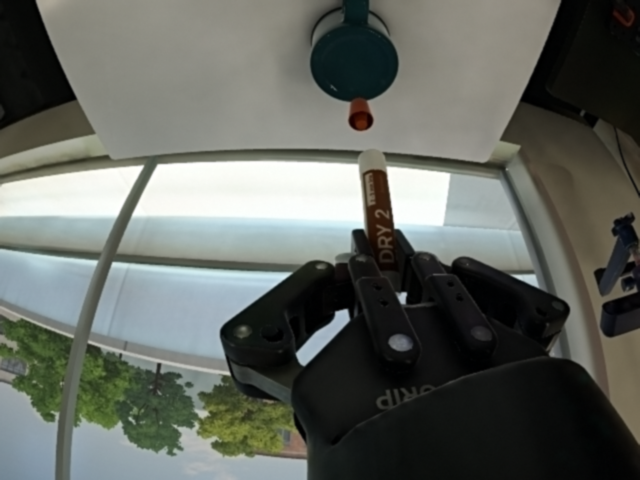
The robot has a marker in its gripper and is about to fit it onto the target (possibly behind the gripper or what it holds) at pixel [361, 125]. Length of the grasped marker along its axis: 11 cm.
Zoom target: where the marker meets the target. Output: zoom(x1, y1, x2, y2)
zoom(330, 100, 430, 200)
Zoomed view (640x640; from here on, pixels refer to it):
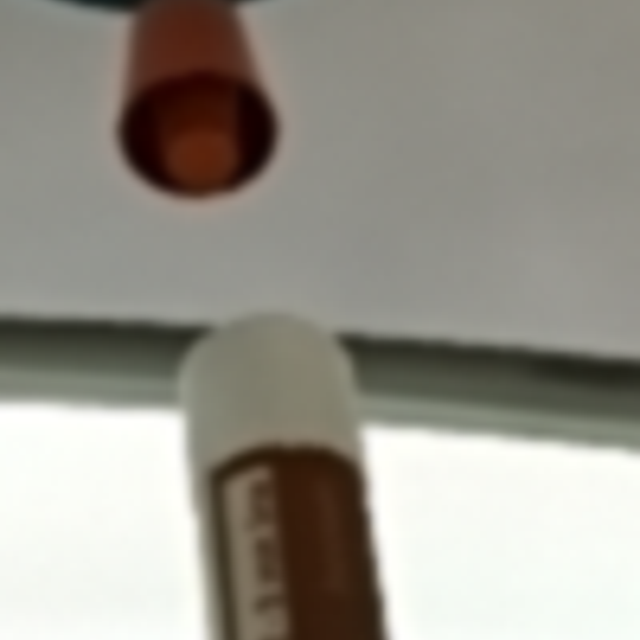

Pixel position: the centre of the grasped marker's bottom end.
(264, 368)

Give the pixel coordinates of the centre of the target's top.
(201, 161)

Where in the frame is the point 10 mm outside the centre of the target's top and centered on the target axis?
(207, 212)

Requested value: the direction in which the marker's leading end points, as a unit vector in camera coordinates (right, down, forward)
[0.00, -0.91, 0.42]

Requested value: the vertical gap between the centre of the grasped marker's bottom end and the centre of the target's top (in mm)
33.3 mm

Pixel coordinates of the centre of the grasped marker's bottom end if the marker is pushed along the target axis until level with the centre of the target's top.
(238, 181)

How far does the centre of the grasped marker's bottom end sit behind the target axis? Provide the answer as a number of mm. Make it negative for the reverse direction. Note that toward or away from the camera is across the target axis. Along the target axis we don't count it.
3.5

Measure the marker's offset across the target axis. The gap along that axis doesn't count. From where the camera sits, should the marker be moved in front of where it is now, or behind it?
in front

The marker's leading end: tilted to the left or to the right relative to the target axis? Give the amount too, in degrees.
Left, 0.7°

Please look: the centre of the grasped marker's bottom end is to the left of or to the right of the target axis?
Right

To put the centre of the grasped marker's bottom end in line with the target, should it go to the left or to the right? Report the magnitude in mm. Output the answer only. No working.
Left, 3.9 mm

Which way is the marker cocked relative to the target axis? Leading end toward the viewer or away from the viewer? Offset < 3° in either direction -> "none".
Toward

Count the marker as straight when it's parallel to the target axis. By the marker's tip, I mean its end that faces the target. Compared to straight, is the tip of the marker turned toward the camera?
Yes

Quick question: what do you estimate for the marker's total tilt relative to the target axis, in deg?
7.9°
